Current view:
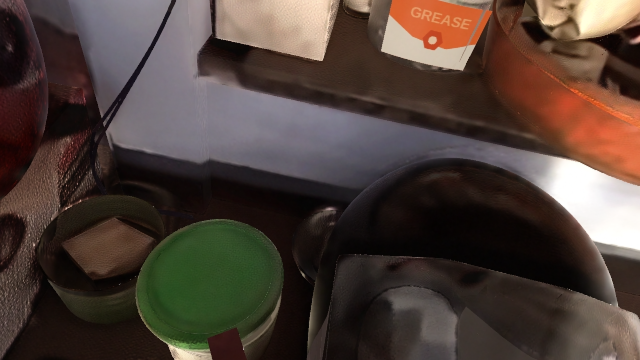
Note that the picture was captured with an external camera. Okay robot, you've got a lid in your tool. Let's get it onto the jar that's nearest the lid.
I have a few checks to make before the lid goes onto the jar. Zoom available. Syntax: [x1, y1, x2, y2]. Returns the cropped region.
[110, 110, 360, 360]
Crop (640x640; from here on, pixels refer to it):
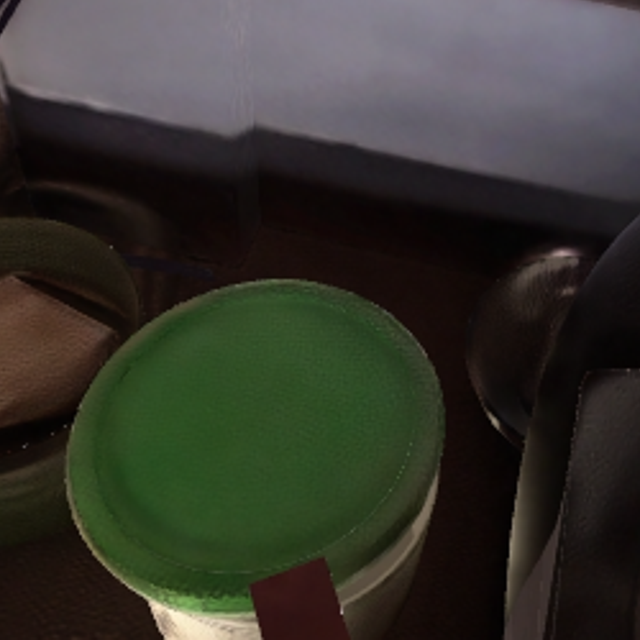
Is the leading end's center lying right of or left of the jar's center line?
left
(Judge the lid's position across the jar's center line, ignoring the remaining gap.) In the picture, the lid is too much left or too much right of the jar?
Too much left
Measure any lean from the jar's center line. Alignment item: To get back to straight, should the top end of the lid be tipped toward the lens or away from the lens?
The top end should be tipped 2° toward the lens.
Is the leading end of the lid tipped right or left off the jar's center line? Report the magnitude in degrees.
6 deg right
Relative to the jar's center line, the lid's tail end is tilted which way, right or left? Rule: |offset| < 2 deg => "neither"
left
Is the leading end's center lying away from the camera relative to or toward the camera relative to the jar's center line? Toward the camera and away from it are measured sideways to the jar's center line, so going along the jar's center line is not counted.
toward
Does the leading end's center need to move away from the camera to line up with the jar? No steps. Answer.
yes
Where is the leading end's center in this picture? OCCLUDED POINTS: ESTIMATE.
(264, 440)
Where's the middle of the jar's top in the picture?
(282, 465)
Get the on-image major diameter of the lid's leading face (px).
377
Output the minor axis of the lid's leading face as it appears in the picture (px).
309
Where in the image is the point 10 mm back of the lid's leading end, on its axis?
(260, 425)
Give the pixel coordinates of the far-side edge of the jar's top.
(276, 335)
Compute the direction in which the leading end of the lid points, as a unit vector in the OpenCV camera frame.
[-0.05, 0.69, 0.72]
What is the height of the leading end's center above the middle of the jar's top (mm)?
27.0
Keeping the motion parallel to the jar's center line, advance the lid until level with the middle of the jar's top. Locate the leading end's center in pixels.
(266, 478)
